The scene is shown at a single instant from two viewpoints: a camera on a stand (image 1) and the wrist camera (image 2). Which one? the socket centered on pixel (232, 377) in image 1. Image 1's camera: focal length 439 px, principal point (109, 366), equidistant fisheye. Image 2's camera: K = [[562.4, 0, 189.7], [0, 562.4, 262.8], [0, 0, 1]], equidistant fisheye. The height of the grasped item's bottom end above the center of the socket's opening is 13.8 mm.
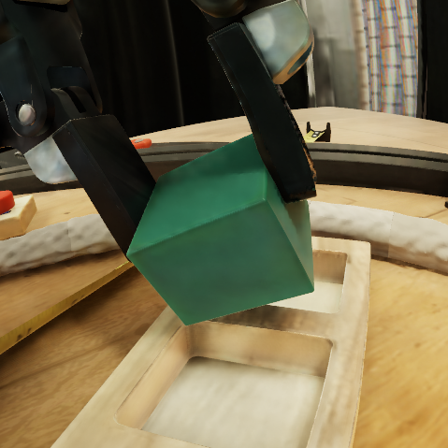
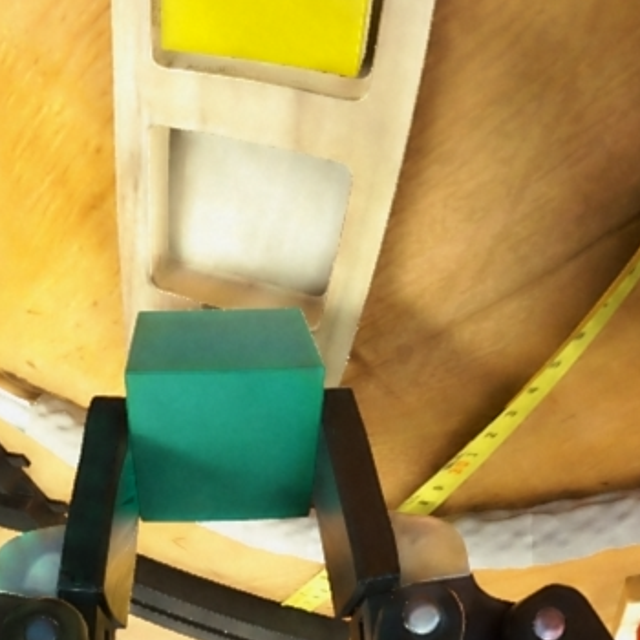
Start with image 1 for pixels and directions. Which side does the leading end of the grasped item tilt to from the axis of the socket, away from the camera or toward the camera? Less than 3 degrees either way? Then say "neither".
away

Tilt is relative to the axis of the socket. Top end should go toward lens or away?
away

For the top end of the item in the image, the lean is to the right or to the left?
left

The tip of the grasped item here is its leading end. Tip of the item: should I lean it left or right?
Left.

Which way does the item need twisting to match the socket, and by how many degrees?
Clockwise, 7.2°

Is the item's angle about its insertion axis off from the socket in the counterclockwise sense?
Yes.

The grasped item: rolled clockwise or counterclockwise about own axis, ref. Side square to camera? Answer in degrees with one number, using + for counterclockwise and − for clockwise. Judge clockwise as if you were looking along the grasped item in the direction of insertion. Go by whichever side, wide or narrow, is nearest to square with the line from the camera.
-23.2

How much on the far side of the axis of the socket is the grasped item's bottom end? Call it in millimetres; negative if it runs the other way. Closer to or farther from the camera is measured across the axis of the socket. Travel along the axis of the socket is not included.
27

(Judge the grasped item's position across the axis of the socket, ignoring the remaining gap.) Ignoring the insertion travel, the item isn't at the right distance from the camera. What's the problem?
It's too far from the camera.
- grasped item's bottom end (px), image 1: (251, 261)
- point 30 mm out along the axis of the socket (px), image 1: (222, 242)
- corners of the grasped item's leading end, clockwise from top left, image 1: (205, 240), (309, 203), (315, 293), (184, 328)
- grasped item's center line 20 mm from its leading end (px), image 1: (210, 197)
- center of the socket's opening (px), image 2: (239, 234)
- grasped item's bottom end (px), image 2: (220, 382)
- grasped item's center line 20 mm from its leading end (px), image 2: (224, 442)
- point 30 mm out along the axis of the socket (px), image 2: (181, 334)
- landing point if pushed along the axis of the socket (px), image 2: (240, 339)
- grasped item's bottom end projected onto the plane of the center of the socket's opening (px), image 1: (254, 310)

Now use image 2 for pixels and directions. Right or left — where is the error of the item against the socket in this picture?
Right

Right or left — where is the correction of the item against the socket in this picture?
Left
